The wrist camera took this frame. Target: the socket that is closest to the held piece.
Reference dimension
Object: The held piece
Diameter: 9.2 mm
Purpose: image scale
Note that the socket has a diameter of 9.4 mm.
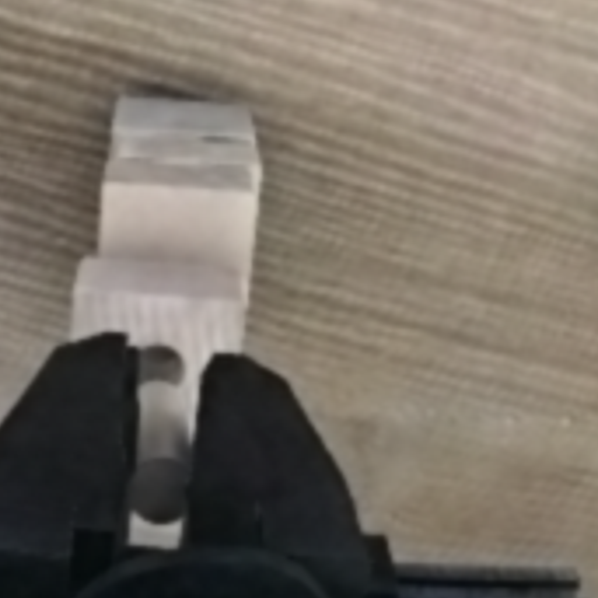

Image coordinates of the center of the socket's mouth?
(157, 370)

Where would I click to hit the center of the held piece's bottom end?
(157, 406)

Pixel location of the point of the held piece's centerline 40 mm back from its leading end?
(161, 474)

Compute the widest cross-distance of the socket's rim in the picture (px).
54 px

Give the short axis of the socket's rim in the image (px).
48 px

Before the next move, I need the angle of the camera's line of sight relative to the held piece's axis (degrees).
13°

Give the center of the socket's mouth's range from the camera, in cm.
20.6 cm

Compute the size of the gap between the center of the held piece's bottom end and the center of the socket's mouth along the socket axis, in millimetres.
13.1 mm

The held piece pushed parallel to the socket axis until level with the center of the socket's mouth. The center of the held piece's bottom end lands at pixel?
(158, 371)

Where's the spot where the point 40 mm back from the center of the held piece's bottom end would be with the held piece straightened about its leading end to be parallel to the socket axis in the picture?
(150, 543)

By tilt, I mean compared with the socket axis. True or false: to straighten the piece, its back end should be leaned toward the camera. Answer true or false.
false

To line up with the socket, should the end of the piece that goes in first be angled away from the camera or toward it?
toward
